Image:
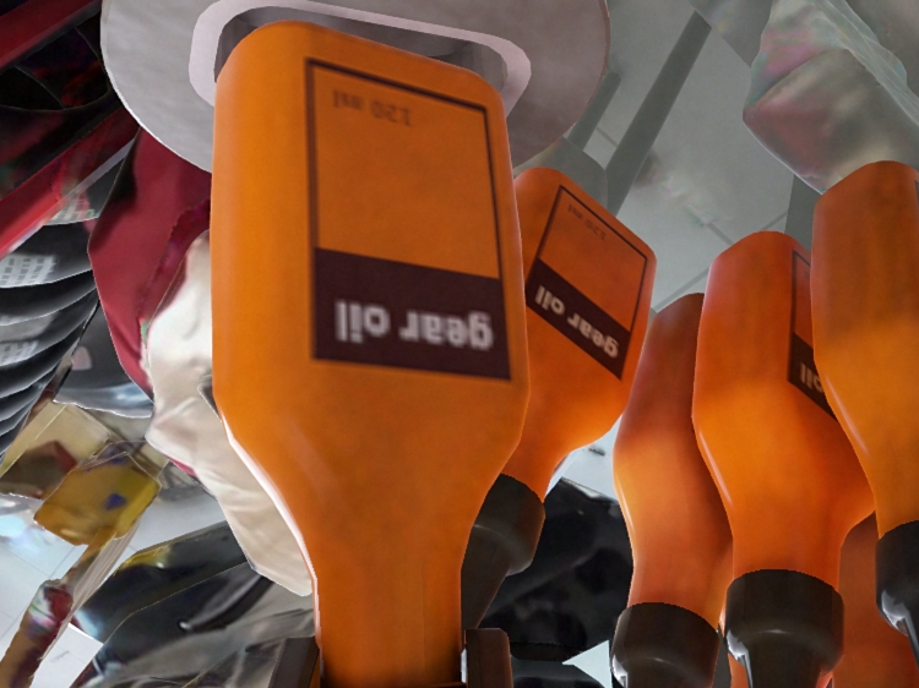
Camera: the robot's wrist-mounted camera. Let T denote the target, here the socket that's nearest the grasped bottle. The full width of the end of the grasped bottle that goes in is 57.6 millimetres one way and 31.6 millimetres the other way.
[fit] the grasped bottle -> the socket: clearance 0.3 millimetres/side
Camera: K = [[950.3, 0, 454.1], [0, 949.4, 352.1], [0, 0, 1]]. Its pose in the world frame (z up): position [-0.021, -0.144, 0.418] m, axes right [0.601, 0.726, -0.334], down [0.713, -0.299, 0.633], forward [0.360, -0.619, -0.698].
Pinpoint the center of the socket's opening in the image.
(362, 78)
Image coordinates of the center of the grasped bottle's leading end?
(363, 83)
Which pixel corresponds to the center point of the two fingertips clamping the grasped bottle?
(396, 687)
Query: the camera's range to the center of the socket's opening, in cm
20.2 cm
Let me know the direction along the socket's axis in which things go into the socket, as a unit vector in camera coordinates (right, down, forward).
[-0.07, -0.93, 0.37]
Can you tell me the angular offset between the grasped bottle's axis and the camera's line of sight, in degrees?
55
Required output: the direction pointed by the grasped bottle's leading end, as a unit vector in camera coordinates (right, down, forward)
[-0.07, -0.94, 0.32]
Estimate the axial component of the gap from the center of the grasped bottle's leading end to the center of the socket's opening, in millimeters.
1.8
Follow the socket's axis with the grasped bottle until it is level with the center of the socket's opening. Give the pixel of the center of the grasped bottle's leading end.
(363, 75)
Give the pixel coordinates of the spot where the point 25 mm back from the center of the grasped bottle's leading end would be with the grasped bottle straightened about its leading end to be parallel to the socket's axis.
(367, 189)
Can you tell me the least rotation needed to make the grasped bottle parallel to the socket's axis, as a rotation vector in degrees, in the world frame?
[-2, -2, 1]
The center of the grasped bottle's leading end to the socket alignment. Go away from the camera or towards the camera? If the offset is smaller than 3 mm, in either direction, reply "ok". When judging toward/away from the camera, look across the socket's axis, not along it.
ok
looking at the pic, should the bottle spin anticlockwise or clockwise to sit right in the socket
anticlockwise
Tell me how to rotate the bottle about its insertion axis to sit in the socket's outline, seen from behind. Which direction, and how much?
Counterclockwise, 11 degrees
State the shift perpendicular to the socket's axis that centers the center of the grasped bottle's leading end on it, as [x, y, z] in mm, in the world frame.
[0.3, -0.6, -0.2]
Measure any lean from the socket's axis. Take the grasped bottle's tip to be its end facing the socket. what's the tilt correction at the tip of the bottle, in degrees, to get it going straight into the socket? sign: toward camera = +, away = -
-3°
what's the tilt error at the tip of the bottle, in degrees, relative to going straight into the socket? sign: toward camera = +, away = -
+3°
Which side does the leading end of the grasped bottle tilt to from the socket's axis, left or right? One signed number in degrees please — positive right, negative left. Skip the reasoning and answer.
0
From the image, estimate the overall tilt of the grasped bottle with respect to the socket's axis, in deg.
3
